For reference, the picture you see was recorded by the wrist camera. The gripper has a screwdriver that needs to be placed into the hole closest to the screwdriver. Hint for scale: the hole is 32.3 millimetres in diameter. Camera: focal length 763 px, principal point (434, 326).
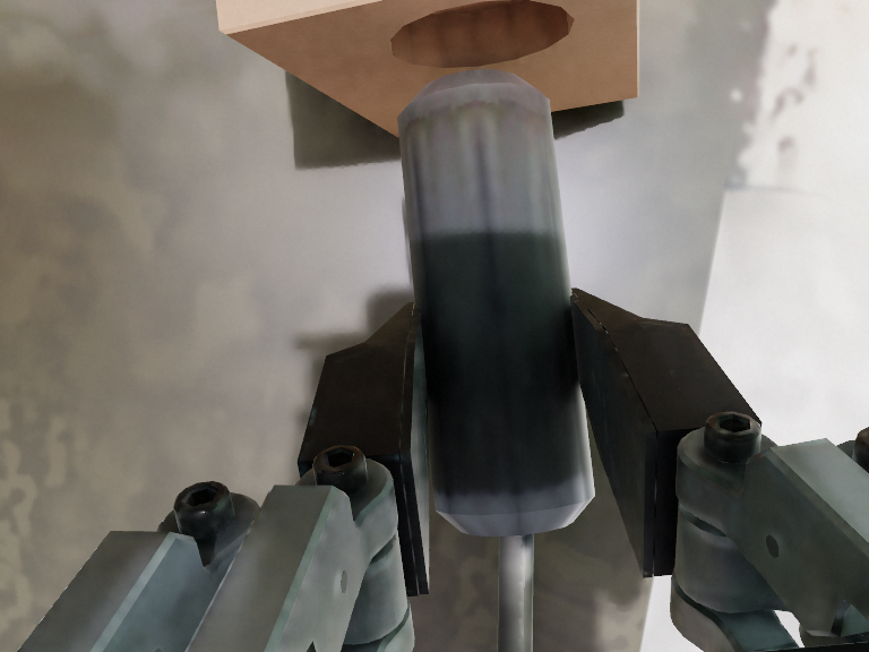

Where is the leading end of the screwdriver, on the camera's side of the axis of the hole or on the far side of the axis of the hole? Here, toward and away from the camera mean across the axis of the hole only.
far side
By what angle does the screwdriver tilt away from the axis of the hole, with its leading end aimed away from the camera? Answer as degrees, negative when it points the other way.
7
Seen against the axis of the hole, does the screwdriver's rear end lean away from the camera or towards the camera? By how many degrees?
7° towards
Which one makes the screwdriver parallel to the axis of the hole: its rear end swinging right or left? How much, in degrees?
1° right
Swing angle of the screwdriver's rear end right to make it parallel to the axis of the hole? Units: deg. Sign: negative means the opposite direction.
1
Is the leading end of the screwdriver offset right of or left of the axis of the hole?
left
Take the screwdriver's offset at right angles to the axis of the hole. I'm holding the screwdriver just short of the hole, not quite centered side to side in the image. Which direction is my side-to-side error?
Leftward.
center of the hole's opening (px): (480, 37)
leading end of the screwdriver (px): (471, 90)
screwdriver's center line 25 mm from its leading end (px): (483, 227)
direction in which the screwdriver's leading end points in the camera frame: [-0.08, -0.99, 0.08]
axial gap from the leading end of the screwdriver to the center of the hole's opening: 7 mm
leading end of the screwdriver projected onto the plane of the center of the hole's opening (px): (467, 49)
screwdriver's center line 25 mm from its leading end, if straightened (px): (485, 229)
